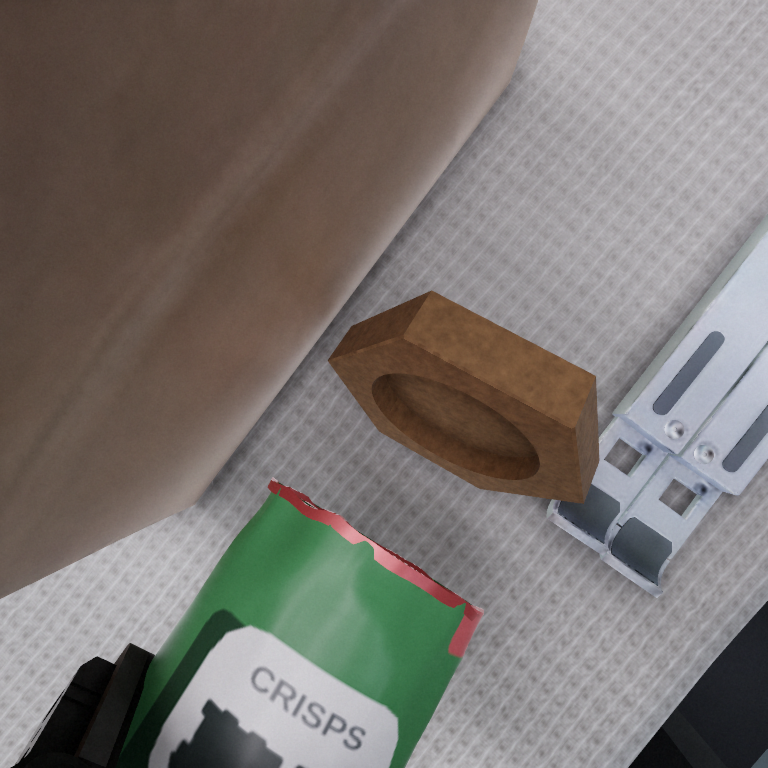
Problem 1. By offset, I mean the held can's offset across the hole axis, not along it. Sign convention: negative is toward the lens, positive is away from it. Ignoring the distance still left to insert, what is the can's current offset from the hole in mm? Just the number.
-32.0

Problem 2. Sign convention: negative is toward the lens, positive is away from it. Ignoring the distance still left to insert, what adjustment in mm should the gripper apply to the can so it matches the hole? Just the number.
32.0

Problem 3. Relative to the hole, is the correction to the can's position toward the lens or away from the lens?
Away from the lens

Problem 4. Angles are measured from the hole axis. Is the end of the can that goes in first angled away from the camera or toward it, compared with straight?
toward

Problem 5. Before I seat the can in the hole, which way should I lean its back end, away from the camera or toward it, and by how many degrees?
Toward the camera, by 6 degrees.

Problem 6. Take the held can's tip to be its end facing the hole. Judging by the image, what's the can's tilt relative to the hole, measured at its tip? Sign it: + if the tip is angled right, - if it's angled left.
2°

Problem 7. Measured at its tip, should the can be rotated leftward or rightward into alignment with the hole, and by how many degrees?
Leftward, 2°

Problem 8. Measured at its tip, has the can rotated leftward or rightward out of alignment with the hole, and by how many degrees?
Rightward, 2°
